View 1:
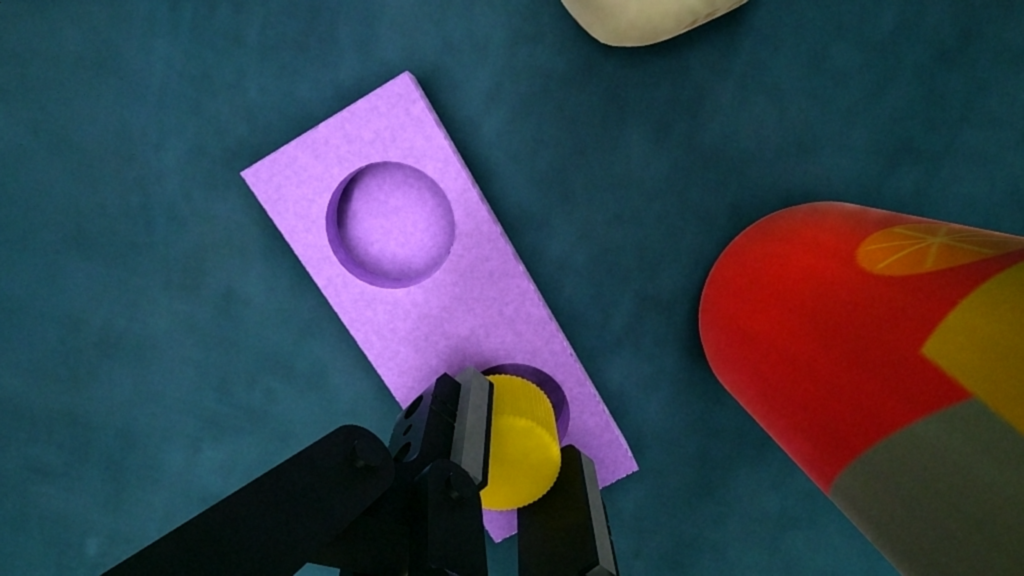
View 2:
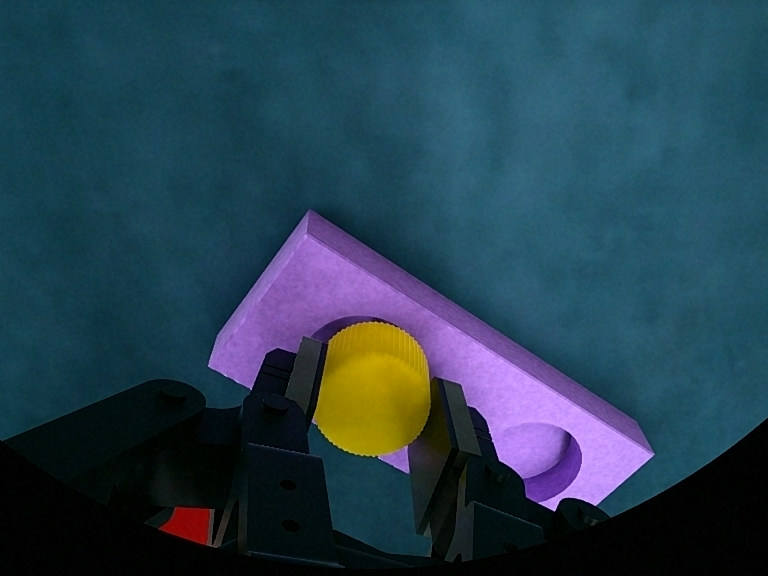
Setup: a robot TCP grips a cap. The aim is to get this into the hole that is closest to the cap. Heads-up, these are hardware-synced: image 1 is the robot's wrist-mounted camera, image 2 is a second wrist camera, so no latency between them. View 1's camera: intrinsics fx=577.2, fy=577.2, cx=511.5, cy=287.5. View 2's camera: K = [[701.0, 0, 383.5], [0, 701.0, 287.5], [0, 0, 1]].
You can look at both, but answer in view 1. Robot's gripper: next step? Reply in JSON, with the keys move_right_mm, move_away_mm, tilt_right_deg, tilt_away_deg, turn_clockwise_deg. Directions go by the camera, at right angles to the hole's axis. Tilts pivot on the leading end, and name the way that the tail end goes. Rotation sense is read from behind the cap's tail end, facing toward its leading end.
{"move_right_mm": 3.4, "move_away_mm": 1.2, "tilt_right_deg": 1, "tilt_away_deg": -9, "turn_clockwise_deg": 0}
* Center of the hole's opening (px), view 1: (511, 417)
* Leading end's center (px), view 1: (499, 420)
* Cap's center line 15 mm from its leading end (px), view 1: (501, 457)
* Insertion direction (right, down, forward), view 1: [-0.05, -0.26, 0.96]
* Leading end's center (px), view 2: (373, 372)
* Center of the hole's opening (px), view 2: (359, 367)
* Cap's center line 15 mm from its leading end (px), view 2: (371, 399)
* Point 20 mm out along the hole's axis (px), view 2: (360, 413)
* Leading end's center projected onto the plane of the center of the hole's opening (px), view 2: (372, 365)
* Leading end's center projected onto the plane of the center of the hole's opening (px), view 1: (499, 414)
